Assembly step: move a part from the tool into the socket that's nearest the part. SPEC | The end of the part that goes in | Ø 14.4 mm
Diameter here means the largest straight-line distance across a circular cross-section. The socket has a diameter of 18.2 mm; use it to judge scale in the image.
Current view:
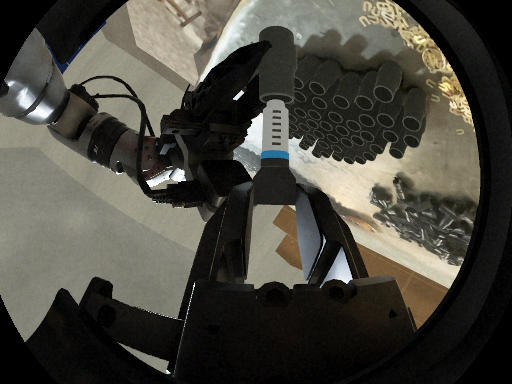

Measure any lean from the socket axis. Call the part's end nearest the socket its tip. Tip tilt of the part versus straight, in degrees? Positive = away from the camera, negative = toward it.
+8°
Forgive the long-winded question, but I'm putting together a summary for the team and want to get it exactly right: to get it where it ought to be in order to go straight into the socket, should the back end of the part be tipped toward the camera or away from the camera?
Away
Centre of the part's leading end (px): (275, 103)
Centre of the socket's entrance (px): (276, 99)
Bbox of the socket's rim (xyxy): [261, 94, 292, 104]
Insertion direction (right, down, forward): [0.02, -0.99, -0.15]
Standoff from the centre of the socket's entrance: 3.4 mm
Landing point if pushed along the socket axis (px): (275, 97)
